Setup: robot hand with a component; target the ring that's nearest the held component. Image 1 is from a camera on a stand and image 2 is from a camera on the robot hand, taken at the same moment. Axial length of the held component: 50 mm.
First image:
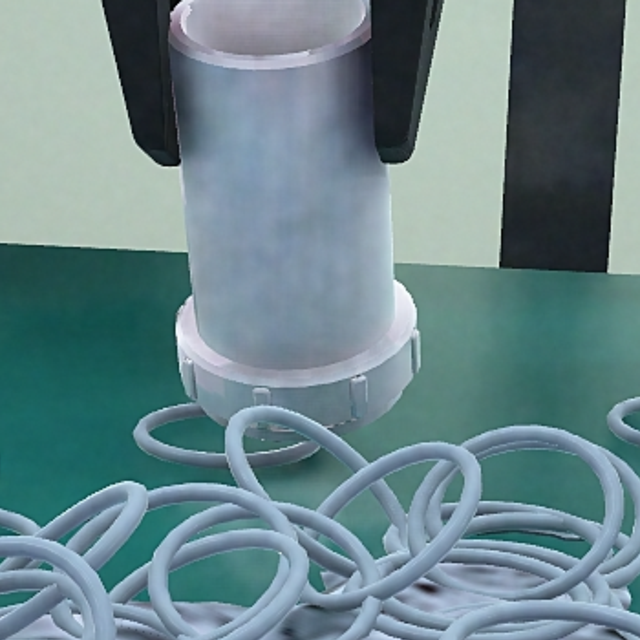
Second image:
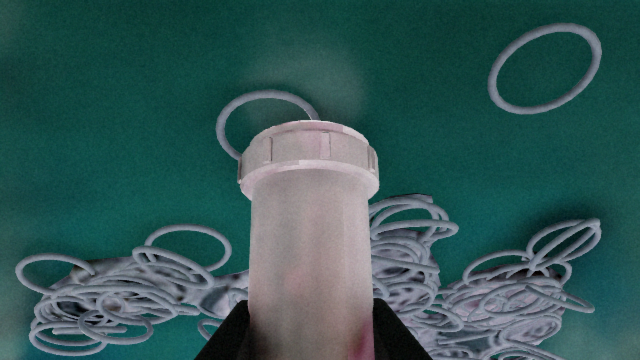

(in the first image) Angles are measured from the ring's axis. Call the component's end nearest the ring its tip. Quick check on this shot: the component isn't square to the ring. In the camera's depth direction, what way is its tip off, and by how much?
Away from the camera, 18°
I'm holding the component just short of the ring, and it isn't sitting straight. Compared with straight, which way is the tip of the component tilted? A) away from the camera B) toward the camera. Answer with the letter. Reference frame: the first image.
A
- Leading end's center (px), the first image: [300, 384]
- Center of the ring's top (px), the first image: [228, 427]
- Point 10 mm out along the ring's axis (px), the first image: [230, 351]
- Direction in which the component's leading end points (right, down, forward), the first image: [0.04, 0.81, 0.59]
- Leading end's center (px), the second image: [309, 147]
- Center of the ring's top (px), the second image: [268, 133]
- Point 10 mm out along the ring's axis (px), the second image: [269, 165]
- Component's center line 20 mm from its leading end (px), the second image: [310, 234]
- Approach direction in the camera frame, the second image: [-0.08, -0.75, 0.65]
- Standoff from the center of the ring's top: 5.9 mm
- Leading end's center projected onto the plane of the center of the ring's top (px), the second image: [307, 129]
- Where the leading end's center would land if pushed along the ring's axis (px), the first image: [299, 429]
